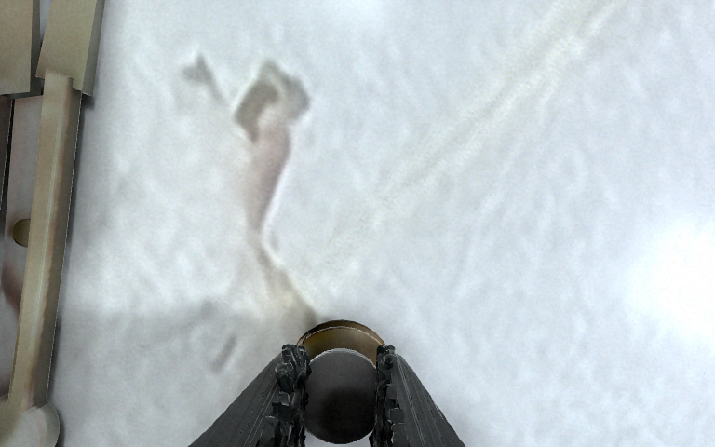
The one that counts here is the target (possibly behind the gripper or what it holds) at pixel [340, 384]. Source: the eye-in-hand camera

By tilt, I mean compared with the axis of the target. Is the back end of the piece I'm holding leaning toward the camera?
Yes.

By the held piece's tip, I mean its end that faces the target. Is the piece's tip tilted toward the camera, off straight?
No.
